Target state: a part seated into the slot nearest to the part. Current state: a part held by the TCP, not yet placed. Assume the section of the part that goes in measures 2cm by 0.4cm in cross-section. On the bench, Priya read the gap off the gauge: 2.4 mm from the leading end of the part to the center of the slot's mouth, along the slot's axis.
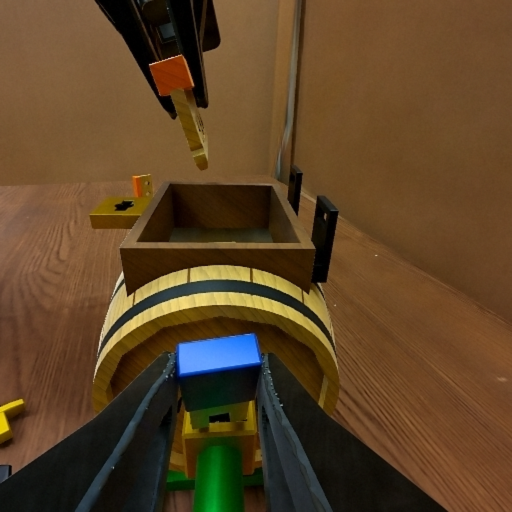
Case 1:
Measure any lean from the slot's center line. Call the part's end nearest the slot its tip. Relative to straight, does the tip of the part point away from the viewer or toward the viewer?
away
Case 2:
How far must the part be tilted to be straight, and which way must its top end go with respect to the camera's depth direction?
17 degrees, top end away from the camera
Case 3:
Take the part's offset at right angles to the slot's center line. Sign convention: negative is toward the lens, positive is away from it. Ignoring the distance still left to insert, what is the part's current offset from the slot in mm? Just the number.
-4
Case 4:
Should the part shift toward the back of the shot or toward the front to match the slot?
Toward the back
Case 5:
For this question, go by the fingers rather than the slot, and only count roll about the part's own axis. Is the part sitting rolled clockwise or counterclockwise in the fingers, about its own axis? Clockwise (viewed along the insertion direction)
Counterclockwise
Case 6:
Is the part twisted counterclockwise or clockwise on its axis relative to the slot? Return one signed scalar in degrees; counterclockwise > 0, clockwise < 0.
7
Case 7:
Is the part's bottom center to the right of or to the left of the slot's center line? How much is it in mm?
0 mm
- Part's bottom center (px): (219, 421)
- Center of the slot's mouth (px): (220, 415)
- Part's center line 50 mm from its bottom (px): (219, 354)
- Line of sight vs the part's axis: 19°
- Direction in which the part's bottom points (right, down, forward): [-0.08, 0.72, 0.69]
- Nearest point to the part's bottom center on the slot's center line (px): (220, 411)
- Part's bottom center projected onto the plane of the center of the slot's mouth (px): (219, 425)
